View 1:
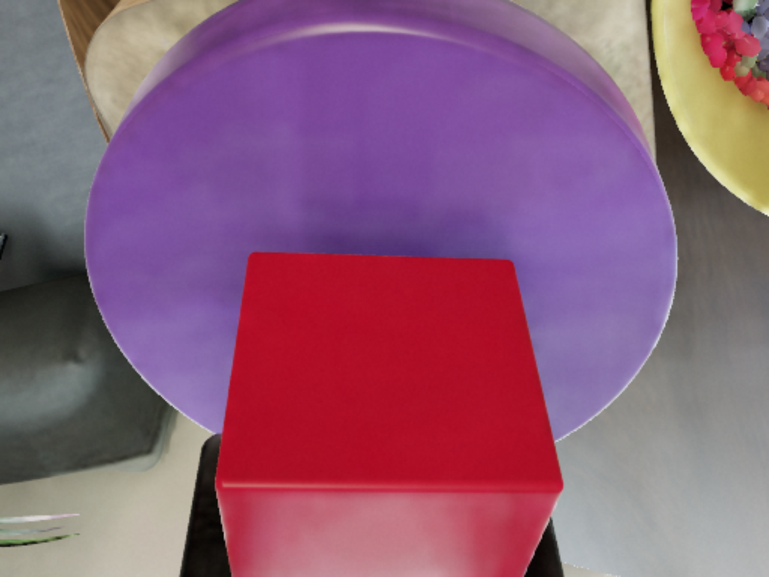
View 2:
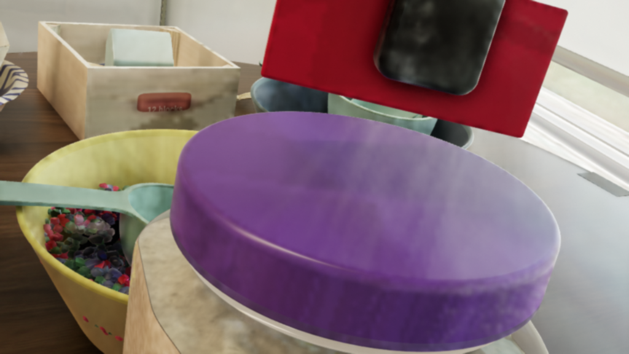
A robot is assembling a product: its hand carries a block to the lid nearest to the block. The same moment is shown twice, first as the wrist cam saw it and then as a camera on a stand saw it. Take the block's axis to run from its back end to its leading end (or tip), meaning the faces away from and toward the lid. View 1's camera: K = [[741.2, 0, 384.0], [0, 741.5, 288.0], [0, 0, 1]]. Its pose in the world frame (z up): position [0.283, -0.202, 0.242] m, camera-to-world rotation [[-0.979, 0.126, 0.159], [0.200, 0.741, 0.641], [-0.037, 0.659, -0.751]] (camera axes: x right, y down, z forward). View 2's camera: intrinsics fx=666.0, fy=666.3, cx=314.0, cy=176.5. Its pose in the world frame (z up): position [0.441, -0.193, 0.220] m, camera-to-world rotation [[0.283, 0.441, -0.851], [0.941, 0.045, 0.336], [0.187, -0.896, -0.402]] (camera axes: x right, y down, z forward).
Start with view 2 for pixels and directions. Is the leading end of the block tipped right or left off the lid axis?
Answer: left
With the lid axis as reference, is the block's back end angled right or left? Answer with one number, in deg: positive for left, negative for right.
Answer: -3
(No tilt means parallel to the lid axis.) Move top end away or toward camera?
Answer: toward
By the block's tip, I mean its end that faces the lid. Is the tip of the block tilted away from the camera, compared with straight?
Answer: No
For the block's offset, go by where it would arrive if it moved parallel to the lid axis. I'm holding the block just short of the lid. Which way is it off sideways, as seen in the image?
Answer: Left.
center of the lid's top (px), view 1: [378, 312]
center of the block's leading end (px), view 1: [369, 412]
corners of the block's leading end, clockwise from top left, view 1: [248, 247], [514, 254], [447, 519], [271, 518]
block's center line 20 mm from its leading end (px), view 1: [372, 553]
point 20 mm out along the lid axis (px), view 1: [372, 410]
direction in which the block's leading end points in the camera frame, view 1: [-0.03, -0.71, 0.71]
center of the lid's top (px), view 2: [371, 177]
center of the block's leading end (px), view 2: [385, 93]
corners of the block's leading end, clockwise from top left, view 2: [263, 53], [486, 107], [523, 139], [259, 77]
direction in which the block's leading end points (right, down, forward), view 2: [-0.24, 0.91, 0.33]
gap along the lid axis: 21.7 mm
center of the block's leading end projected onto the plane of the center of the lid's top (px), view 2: [365, 176]
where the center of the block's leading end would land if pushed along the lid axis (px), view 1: [376, 305]
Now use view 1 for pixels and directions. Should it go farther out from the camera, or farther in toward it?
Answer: Farther out from the camera, 1.7 mm.
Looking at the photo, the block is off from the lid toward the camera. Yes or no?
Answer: Yes
